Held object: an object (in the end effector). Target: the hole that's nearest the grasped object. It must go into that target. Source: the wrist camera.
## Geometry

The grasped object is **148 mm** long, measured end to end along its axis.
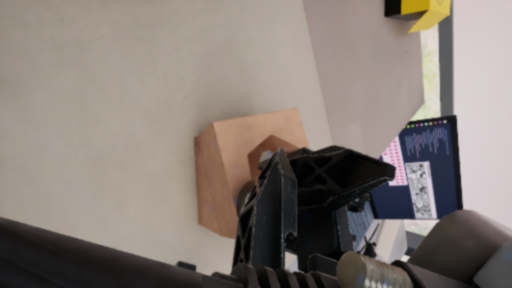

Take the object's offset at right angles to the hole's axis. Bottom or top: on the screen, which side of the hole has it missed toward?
bottom
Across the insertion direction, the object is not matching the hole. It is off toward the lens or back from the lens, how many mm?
Toward the lens, 21.1 mm.
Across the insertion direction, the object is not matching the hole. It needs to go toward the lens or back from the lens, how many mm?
Back from the lens, 21.1 mm.
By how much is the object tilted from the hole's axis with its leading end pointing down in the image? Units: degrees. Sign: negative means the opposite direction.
1
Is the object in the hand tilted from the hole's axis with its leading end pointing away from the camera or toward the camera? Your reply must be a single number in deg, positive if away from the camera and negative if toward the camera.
0
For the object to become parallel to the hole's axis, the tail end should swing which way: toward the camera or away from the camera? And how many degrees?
0 deg
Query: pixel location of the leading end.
[263, 206]
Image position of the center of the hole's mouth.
[277, 168]
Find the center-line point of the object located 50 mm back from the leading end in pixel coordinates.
[296, 203]
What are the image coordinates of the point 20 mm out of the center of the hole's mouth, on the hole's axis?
[289, 165]
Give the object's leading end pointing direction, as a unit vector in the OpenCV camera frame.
[-0.42, 0.22, 0.88]
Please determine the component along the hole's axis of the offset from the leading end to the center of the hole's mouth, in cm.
0.28 cm
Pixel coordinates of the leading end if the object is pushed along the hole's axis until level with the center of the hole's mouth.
[262, 206]
